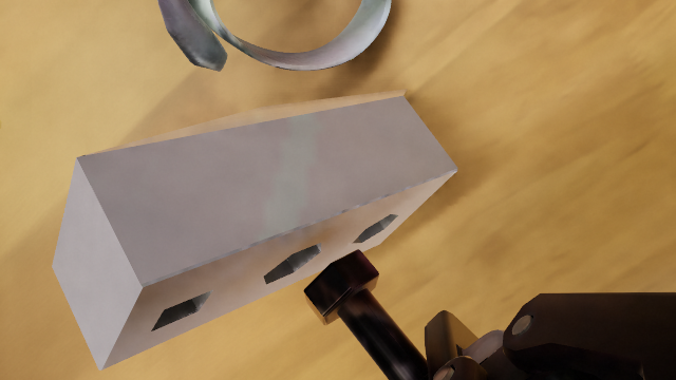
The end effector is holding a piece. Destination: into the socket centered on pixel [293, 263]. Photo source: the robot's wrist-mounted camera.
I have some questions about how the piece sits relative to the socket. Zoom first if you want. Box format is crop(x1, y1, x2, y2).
crop(210, 110, 480, 380)
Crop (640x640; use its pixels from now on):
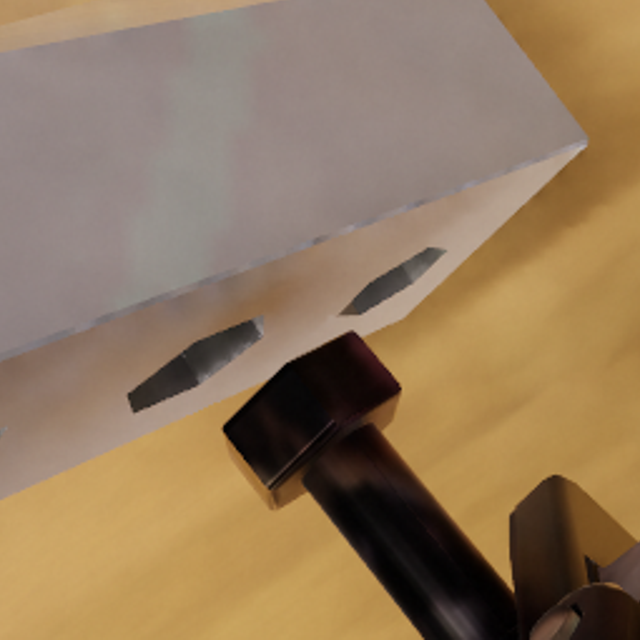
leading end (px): x=284, y=386
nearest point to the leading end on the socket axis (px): x=239, y=433
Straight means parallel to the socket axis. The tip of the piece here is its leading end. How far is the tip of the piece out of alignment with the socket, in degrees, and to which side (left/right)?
6 degrees, left
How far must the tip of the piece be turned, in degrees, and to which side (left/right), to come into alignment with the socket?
6 degrees, right
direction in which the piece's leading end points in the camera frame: [-0.62, -0.71, 0.35]
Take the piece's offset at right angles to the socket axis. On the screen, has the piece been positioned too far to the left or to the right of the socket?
It has been positioned too far to the right.
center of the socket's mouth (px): x=197, y=364
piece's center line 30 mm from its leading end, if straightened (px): x=421, y=605
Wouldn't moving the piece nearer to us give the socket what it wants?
No
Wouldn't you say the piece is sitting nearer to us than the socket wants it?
Yes
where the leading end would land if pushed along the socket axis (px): x=239, y=315
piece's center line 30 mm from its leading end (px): x=445, y=586
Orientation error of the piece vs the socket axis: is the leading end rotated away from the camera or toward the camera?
away
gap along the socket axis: 10.6 mm
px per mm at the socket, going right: 7.7
